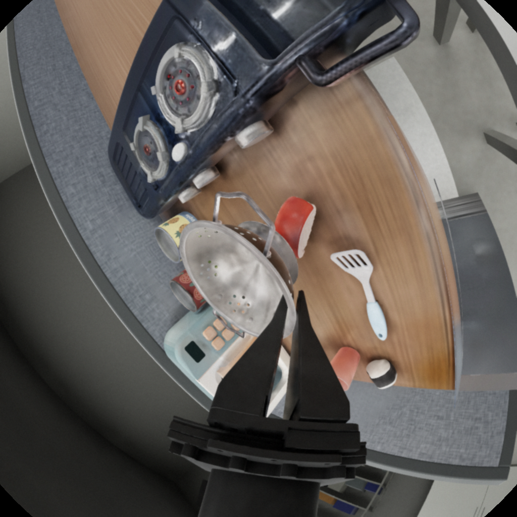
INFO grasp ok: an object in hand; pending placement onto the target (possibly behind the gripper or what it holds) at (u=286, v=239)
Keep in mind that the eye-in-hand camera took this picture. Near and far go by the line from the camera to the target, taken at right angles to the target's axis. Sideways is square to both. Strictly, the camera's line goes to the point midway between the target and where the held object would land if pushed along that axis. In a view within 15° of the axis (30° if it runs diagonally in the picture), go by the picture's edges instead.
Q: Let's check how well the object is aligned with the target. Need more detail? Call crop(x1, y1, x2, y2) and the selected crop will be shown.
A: crop(220, 200, 330, 310)
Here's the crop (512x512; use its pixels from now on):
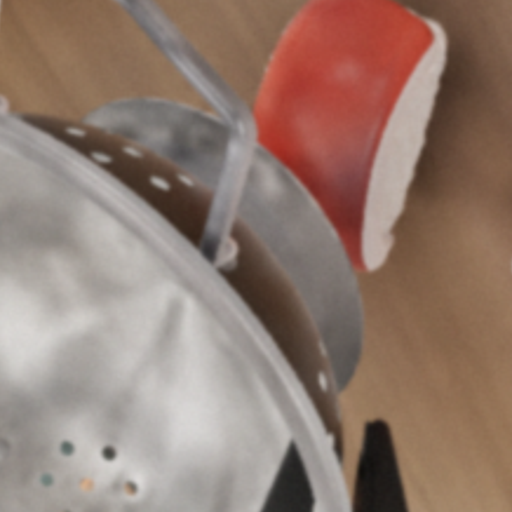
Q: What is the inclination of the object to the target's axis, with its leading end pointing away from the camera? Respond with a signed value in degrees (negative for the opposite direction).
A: 0
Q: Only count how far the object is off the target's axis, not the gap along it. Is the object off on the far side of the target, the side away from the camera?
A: No
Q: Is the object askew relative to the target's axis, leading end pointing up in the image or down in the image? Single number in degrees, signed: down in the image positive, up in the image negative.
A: 0
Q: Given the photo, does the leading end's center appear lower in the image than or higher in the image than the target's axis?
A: higher
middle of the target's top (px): (308, 182)
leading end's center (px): (200, 265)
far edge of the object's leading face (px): (128, 335)
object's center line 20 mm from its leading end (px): (124, 338)
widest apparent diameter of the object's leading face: 376 px
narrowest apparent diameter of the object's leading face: 232 px
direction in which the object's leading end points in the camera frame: [0.59, -0.55, 0.59]
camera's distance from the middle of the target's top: 20.3 cm
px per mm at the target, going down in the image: 5.4
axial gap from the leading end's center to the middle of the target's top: 35.1 mm
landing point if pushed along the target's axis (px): (312, 160)
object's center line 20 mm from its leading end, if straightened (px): (123, 338)
